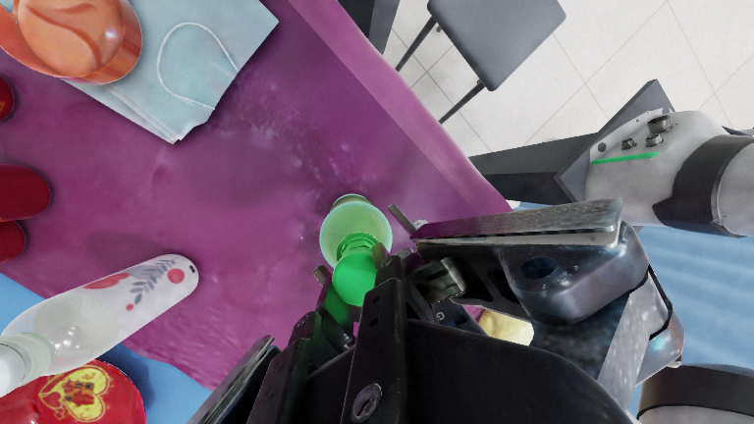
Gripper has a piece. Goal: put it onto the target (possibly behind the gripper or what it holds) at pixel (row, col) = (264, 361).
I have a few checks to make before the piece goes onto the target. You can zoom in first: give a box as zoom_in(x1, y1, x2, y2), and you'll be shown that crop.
zoom_in(310, 230, 410, 330)
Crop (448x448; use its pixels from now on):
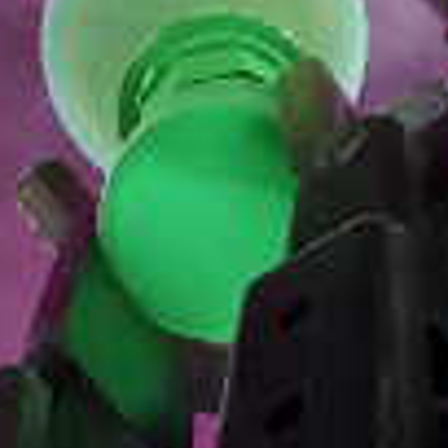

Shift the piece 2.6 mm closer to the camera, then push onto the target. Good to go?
No. Swing the piece's tail end 8° right and 7° farther from the camera, pivoting on its leading end. Then make that move, and push it straight on.
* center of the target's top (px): (228, 153)
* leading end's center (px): (229, 186)
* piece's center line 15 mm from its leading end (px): (218, 224)
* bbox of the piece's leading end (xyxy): [121, 78, 338, 293]
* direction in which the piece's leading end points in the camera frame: [0.03, -0.05, 1.00]
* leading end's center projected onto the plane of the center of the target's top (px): (227, 171)
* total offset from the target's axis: 2.7 mm
